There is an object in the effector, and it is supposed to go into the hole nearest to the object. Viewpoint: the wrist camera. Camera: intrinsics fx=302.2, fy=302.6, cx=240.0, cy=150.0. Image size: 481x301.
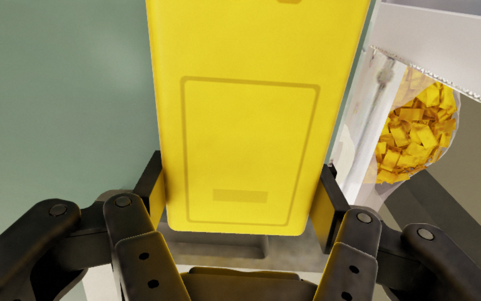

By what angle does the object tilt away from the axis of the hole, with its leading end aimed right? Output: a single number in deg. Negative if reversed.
+1

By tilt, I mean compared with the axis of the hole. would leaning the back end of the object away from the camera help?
yes

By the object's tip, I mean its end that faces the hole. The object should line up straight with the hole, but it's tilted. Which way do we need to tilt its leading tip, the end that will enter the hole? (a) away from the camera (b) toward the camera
b

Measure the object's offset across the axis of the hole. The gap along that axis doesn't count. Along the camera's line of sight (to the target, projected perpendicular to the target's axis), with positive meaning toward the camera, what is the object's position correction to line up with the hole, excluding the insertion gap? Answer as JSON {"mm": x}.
{"mm": -1.7}

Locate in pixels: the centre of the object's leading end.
(236, 224)

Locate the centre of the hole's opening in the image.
(201, 239)

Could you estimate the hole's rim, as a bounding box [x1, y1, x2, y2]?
[125, 220, 270, 259]

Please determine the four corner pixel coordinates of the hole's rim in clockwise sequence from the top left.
(138, 220), (267, 228), (270, 259), (125, 251)

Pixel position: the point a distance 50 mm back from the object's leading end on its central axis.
(244, 143)

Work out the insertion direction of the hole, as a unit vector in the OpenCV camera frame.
[-0.08, 0.87, 0.49]

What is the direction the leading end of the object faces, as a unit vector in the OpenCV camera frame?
[-0.07, 0.81, 0.58]

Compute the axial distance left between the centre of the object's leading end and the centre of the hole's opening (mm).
13.5 mm

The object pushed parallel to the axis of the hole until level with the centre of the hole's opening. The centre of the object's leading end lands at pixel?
(234, 243)

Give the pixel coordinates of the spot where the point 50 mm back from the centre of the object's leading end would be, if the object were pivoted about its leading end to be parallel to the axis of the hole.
(245, 137)

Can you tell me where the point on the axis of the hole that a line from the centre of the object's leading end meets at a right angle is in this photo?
(201, 220)
